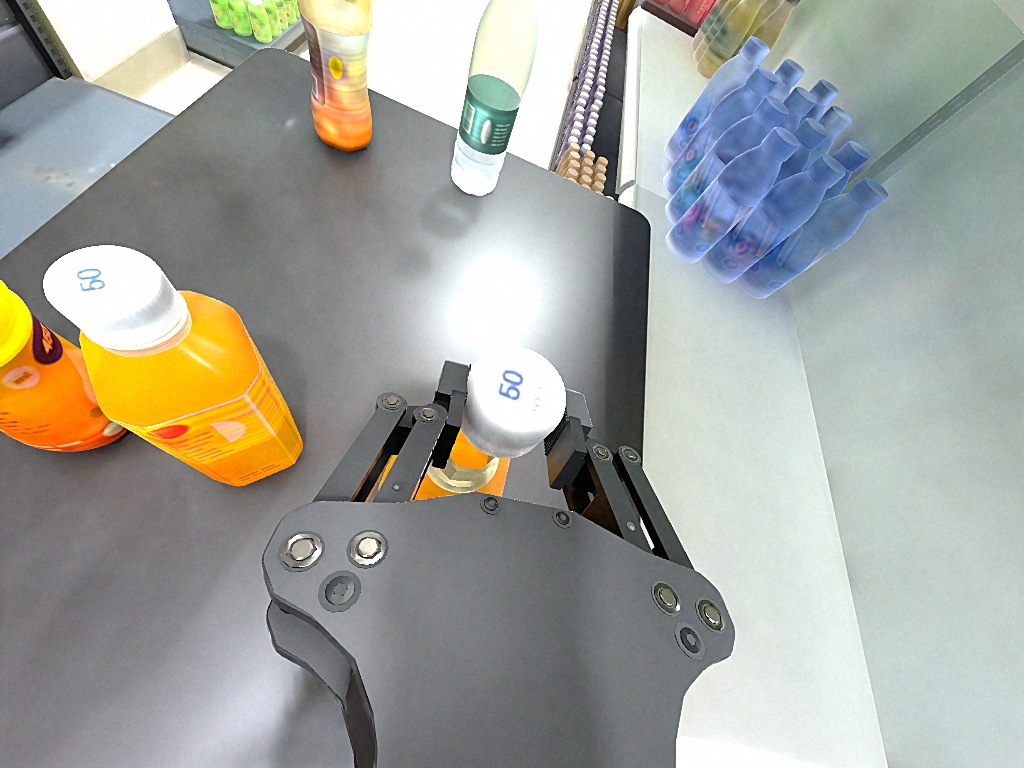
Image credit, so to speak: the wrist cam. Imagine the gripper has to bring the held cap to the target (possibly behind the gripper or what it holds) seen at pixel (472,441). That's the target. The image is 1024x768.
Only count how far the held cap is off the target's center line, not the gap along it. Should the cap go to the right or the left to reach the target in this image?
The left
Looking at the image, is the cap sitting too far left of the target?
No
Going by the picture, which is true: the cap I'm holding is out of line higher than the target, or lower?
higher
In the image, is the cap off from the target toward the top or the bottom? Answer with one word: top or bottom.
top
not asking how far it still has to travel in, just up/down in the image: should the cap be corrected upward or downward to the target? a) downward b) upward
a
